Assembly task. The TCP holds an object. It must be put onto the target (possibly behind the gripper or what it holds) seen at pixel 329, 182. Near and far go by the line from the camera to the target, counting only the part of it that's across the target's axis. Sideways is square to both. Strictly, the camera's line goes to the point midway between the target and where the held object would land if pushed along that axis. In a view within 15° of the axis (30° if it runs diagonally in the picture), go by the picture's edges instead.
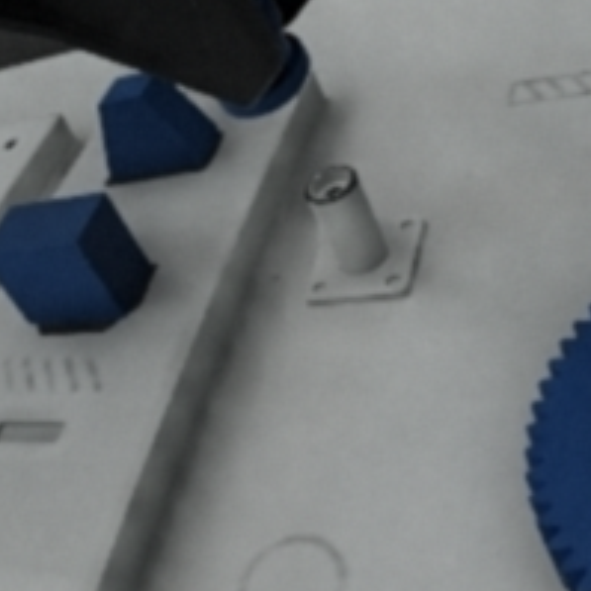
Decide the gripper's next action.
Tilt the object's tail end 6 degrees right and 11 degrees away from the camera, pivoting on its bottom. Shift the object 2 mm right and 2 mm toward the camera. Then slide it straight on.
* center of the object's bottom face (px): (265, 81)
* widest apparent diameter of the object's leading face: 102 px
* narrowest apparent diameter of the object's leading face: 62 px
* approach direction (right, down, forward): [0.26, 0.75, 0.61]
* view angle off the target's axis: 56 degrees
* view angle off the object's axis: 52 degrees
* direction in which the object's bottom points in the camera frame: [0.27, 0.59, 0.76]
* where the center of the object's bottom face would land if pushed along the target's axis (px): (313, 184)
